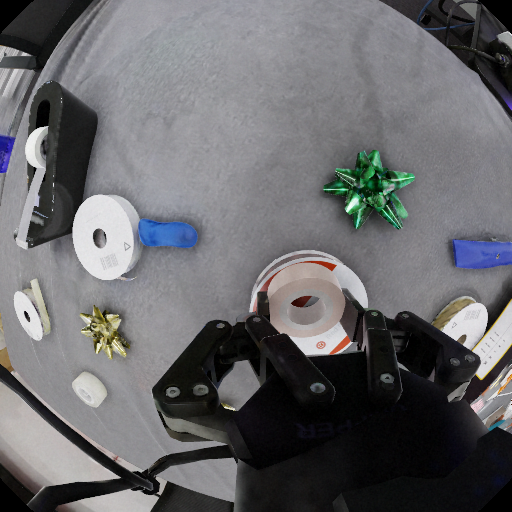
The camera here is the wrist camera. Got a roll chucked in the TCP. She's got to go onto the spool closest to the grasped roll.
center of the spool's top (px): [310, 316]
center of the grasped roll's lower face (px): [303, 293]
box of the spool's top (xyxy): [249, 257, 367, 363]
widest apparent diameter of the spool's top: 120 px
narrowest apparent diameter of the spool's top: 104 px
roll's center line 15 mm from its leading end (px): [306, 307]
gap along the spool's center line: 9.4 mm
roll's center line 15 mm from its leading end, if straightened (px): [306, 302]
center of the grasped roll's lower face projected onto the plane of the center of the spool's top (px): [302, 289]

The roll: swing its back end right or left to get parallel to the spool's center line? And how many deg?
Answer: right, 5°

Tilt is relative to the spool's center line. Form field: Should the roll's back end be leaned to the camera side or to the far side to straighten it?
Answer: The back end should be leaned 14° to the camera side.

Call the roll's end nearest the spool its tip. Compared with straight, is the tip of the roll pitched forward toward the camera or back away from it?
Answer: The tip is pitched forward toward the camera.

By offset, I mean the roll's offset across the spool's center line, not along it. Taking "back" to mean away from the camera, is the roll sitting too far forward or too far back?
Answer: too far forward

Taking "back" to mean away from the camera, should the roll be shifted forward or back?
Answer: back
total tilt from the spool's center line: 14°
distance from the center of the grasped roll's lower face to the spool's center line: 25.5 mm
